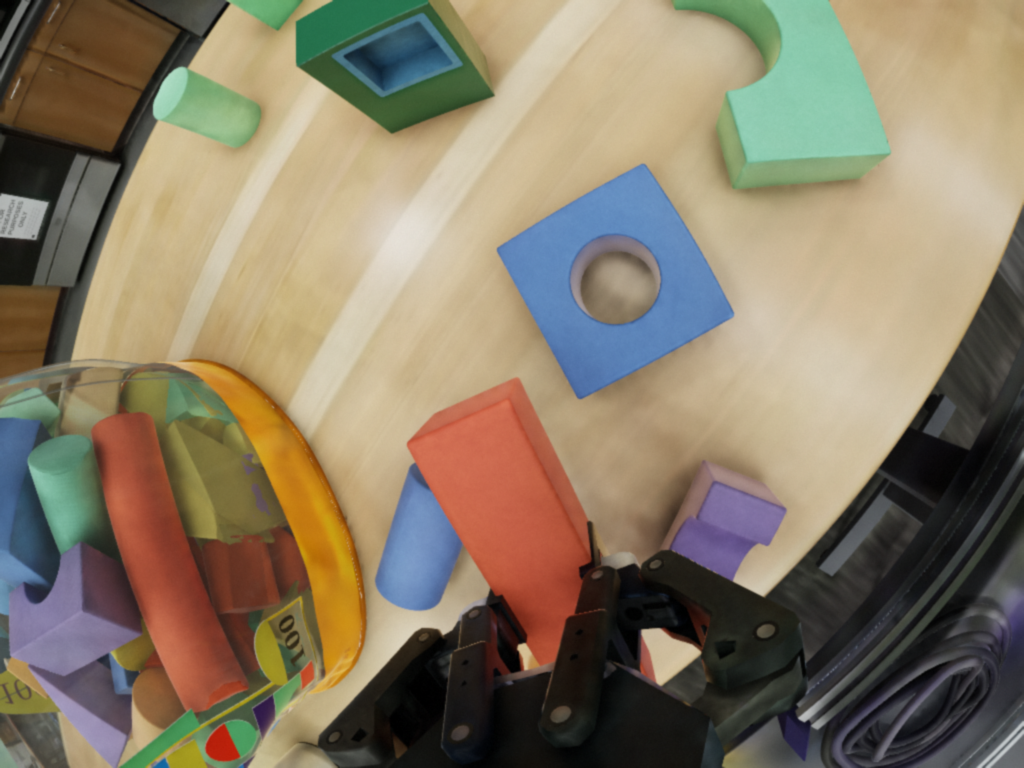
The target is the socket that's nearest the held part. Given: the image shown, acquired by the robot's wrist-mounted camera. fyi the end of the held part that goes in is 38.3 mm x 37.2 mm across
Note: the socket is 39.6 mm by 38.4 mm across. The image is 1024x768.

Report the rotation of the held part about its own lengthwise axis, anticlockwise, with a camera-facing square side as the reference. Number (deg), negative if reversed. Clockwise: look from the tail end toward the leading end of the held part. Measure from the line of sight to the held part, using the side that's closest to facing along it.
16

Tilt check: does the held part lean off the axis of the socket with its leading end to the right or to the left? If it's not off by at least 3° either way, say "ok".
Left

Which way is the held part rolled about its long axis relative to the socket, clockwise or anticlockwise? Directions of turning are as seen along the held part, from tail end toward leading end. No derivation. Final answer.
Clockwise

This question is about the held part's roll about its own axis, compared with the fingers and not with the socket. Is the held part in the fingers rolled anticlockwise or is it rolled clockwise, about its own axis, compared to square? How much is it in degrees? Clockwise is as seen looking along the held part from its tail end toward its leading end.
1° clockwise

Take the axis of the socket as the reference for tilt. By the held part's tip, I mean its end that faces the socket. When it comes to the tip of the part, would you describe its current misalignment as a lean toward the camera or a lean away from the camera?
Toward

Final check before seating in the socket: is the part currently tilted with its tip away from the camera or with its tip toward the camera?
It is tilted with its tip 5° toward the camera.

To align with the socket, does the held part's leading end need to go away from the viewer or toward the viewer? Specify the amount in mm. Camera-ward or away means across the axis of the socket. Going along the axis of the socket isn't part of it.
22 mm away

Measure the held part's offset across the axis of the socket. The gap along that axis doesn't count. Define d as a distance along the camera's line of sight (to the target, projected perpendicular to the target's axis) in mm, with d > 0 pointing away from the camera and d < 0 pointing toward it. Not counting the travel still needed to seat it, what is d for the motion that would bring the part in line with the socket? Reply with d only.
22

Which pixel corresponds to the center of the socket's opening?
(399, 58)

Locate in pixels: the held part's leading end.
(465, 406)

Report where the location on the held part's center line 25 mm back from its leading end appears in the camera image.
(496, 468)

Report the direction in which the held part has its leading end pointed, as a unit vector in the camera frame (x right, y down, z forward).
[-0.43, -0.89, -0.14]

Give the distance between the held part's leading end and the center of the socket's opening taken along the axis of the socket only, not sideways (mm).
160

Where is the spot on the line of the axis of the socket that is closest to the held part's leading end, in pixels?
(461, 403)

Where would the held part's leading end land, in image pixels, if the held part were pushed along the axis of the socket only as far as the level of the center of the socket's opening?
(398, 28)

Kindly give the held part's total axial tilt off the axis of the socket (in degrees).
16
